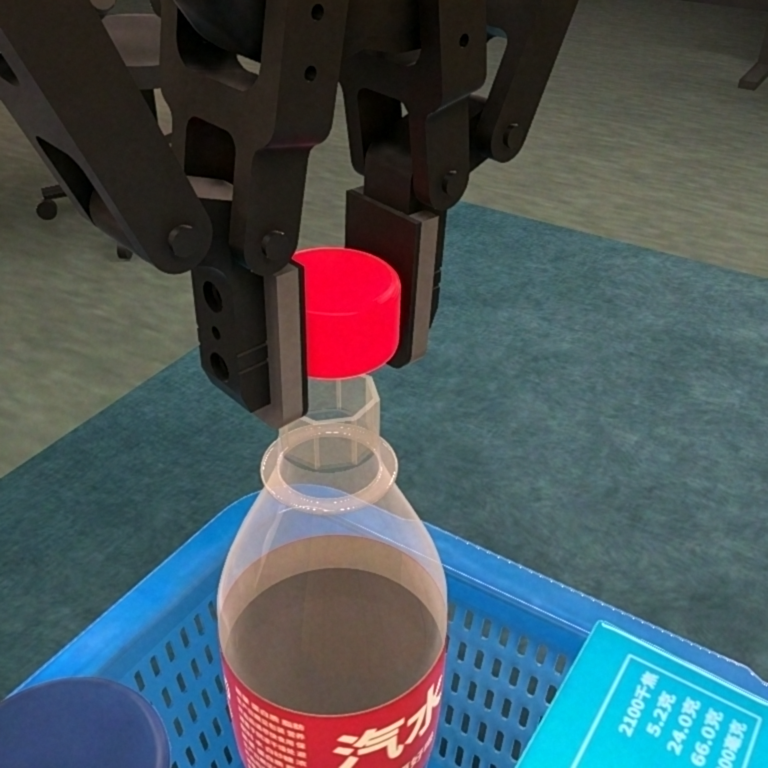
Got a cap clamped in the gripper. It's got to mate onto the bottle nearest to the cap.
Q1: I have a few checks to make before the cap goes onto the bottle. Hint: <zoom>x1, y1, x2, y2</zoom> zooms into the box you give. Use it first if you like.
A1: <zoom>230, 250, 470, 490</zoom>
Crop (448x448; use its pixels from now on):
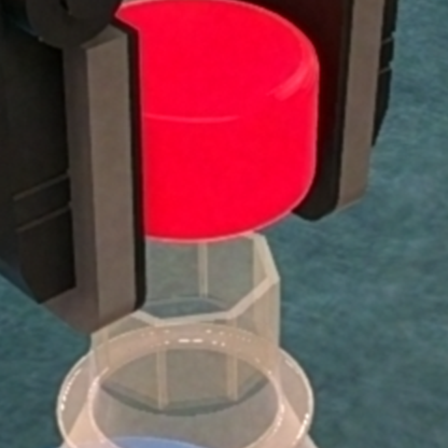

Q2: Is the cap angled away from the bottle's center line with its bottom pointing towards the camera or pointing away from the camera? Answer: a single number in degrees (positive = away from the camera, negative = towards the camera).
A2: 0.8

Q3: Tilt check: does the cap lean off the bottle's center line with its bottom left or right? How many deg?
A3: left, 0.6 degrees

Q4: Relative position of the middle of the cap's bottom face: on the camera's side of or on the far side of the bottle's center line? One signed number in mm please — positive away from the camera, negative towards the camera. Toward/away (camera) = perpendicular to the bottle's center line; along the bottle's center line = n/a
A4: 1.4
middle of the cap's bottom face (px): [189, 174]
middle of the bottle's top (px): [181, 267]
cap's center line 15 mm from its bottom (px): [188, 63]
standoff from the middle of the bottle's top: 12.4 mm
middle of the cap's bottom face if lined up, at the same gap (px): [179, 181]
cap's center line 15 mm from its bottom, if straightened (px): [186, 62]
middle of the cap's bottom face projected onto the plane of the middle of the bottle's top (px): [191, 260]
